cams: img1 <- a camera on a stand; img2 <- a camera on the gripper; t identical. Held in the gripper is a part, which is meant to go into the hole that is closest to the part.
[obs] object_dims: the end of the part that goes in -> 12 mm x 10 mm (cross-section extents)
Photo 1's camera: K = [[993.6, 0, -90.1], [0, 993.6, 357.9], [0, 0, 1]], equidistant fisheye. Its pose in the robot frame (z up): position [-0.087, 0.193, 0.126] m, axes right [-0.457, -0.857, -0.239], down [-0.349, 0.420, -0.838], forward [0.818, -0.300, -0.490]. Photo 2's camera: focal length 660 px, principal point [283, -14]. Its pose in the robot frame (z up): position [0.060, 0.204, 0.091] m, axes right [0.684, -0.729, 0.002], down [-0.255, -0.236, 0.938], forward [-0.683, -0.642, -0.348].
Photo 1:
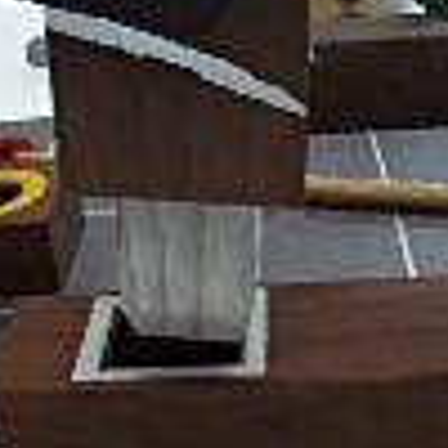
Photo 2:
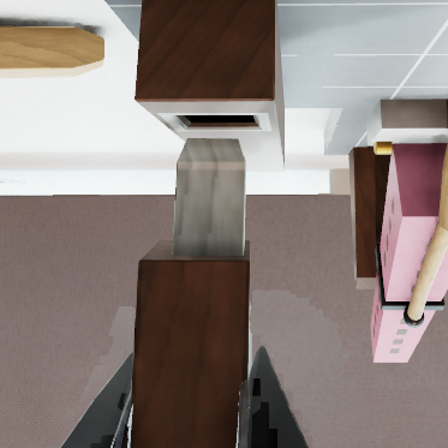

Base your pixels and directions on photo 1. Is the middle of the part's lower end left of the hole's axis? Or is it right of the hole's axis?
right
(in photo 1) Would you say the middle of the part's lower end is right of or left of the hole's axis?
right
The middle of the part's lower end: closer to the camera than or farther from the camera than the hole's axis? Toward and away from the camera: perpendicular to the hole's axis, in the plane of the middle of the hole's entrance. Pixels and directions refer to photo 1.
closer
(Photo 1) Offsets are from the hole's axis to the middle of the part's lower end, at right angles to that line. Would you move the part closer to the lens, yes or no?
No
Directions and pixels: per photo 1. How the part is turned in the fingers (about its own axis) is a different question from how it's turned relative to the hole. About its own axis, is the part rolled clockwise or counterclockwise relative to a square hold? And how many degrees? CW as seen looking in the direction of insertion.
1° clockwise
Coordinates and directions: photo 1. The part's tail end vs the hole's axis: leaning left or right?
right
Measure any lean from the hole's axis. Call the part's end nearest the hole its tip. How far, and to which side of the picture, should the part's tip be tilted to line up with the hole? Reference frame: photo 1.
6° to the right
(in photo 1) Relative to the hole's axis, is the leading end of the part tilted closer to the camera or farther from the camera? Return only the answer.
farther
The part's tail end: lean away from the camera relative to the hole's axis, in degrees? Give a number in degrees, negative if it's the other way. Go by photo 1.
-2
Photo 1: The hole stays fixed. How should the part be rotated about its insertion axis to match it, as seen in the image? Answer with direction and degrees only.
counterclockwise 3 degrees
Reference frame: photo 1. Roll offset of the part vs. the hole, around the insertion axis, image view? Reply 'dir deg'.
cw 3
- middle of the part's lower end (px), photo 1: [192, 317]
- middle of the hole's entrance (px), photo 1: [174, 332]
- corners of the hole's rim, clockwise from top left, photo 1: [115, 306], [243, 300], [240, 361], [99, 367]
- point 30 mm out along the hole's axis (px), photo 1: [128, 30]
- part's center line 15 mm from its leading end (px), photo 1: [192, 171]
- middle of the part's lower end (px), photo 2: [214, 138]
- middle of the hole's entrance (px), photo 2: [219, 122]
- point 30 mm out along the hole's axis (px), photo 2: [212, 343]
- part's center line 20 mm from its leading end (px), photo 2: [209, 278]
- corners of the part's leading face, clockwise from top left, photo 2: [183, 137], [241, 138], [242, 139], [189, 139]
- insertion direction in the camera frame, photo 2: [0.00, -0.94, 0.35]
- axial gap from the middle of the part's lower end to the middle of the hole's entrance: 2.1 mm
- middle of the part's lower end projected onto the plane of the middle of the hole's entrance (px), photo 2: [214, 124]
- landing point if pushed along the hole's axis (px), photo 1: [194, 336]
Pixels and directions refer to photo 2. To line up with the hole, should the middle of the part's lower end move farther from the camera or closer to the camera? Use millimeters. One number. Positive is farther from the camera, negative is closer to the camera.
-2.1
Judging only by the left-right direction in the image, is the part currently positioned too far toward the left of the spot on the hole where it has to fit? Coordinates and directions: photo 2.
Yes
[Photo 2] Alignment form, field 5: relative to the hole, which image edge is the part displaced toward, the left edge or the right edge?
Left edge
